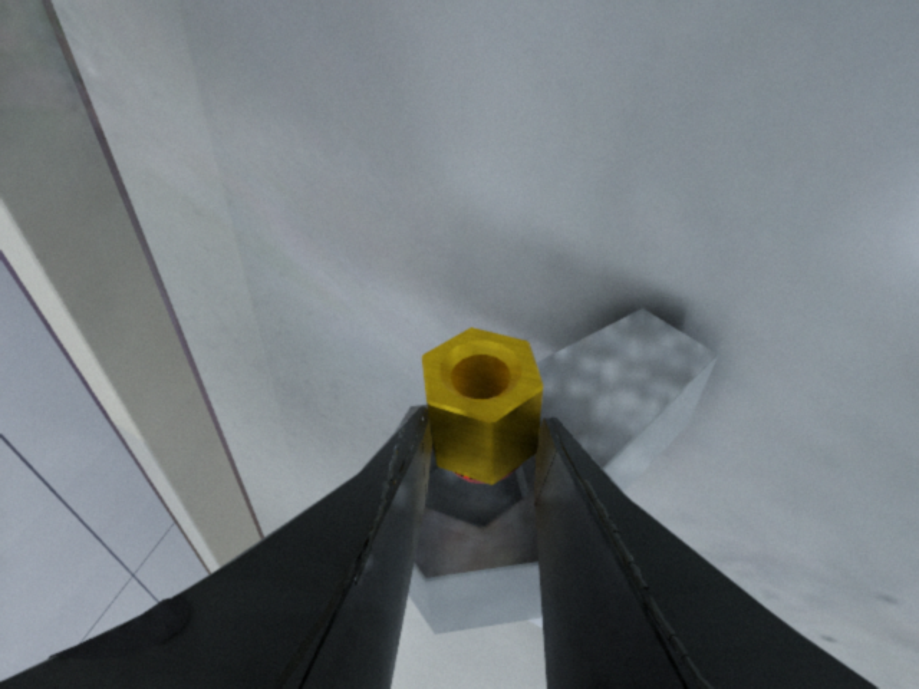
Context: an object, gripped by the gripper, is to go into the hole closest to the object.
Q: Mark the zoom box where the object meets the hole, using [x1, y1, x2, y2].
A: [370, 340, 640, 610]
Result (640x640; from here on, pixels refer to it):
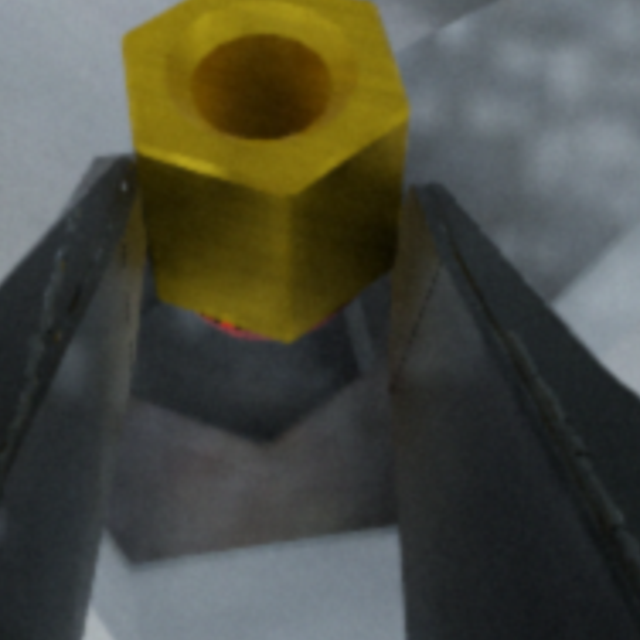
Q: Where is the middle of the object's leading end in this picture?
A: [266, 257]
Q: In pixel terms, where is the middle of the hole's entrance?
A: [242, 316]
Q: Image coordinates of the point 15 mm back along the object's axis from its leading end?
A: [263, 160]
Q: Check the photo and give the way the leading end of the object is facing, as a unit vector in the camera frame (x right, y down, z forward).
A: [0.05, 0.71, 0.71]
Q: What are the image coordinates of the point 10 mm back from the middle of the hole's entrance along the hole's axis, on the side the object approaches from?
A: [240, 258]
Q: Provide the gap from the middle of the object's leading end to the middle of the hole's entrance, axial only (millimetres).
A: 7.3
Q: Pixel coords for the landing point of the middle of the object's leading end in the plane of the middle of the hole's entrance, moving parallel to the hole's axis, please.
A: [266, 299]
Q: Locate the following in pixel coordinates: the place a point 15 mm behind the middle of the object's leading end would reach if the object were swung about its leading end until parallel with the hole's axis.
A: [266, 159]
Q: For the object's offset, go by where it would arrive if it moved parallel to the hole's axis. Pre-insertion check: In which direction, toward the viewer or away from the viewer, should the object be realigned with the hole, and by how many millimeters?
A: Toward the viewer, 1.9 mm
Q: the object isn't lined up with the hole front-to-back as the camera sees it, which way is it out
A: back, away from the camera
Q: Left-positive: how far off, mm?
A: -2.4 mm
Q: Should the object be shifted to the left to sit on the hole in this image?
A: Yes
